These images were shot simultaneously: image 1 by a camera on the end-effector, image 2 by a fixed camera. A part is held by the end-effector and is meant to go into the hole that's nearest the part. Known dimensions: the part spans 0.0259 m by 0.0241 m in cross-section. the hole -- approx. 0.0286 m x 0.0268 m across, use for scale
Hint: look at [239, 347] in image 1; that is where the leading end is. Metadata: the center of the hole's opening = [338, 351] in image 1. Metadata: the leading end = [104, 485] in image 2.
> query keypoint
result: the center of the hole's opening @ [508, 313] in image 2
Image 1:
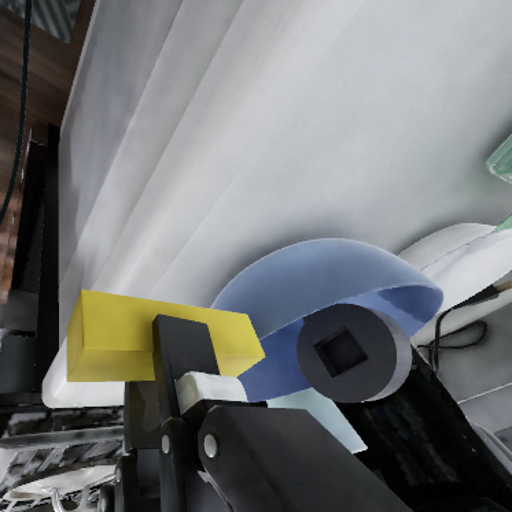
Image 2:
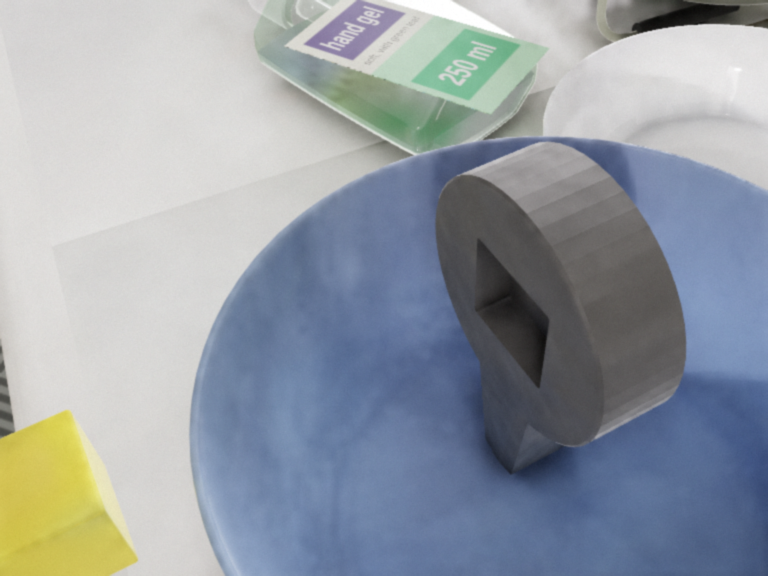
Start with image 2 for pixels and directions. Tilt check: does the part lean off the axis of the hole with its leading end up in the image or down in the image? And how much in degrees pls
0.0°
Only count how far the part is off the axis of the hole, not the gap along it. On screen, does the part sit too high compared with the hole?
Yes
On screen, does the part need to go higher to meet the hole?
No
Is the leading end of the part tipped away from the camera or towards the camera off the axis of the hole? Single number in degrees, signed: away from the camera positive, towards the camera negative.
-0.9
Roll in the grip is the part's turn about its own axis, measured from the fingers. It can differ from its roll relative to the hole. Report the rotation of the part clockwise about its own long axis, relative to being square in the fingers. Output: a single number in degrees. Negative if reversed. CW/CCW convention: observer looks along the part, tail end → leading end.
2.3
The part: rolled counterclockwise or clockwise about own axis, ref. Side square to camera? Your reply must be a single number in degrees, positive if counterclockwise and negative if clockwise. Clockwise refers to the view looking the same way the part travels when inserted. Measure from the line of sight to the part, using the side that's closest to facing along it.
32.8
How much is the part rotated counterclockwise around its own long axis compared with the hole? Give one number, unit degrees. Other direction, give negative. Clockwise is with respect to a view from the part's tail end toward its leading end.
-1.3
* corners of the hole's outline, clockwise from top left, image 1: [312, 345], [344, 324], [368, 358], [332, 378]
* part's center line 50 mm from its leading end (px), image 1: [150, 341]
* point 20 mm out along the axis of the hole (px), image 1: [321, 351]
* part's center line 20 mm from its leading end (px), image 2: [7, 530]
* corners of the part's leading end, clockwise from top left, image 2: [68, 406], [104, 463], [140, 562], [105, 511]
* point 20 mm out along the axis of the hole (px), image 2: [434, 348]
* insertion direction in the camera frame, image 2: [0.88, -0.39, 0.28]
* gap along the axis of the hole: 96.2 mm
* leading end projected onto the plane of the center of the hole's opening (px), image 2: [501, 299]
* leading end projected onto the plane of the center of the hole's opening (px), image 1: [343, 352]
